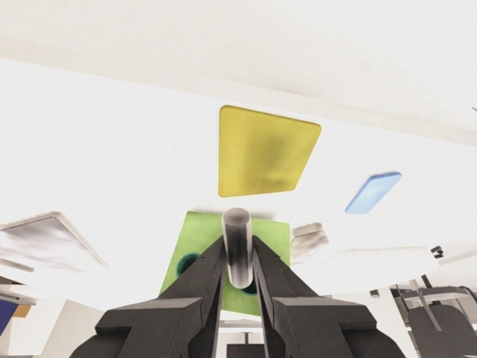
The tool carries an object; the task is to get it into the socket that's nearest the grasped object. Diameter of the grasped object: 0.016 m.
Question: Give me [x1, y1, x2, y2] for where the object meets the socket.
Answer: [190, 220, 310, 340]
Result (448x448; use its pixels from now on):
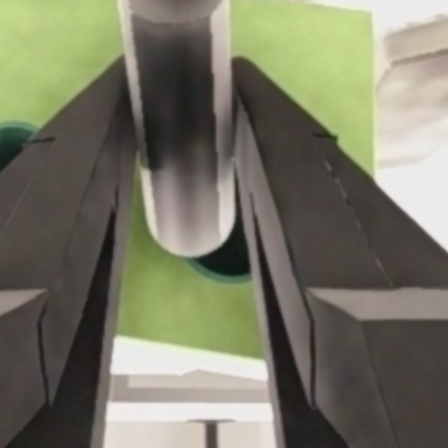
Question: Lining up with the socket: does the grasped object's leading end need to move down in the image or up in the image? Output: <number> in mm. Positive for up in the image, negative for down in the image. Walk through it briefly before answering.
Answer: Leading end at (191, 218), socket at (230, 213)
Gap along the axis ≈ 5.6 mm
Pushed straight in, it lands at (191, 224)
Its miss has a component of 10.9 px down in the image
Scale that way ≈ 5.64 px/mm
Offset = 10.9 / 5.64 = 1.9 mm
Final answer: 1.9
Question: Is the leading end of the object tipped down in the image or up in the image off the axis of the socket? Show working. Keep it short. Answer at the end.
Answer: Leading end at (191, 218)
50 mm back along its center line: (176, 26)
If it were straight, that would be at (185, 130)
The difference has a component of 111.1 px up in the image
At about 6.78 px/mm, that's 111.1 / 6.78 = 16.4 mm
Its rear end leans asin(16.4 / 50) = 19° that way, so its leading end points down in the image
Final answer: down
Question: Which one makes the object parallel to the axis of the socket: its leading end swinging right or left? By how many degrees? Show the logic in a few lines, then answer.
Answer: Leading end at (191, 218)
50 mm back along its center line: (176, 26)
If it were straight, that would be at (185, 130)
The difference has a component of 9.9 px left
At about 6.98 px/mm, that's 9.9 / 6.98 = 1.4 mm
Its rear end leans asin(1.4 / 50) = 2° that way, so its leading end points right
Final answer: left, 2°
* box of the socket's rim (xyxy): [175, 156, 286, 276]
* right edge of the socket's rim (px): (286, 213)
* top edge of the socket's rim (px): (228, 156)
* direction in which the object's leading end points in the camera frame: [0.05, 0.85, 0.53]
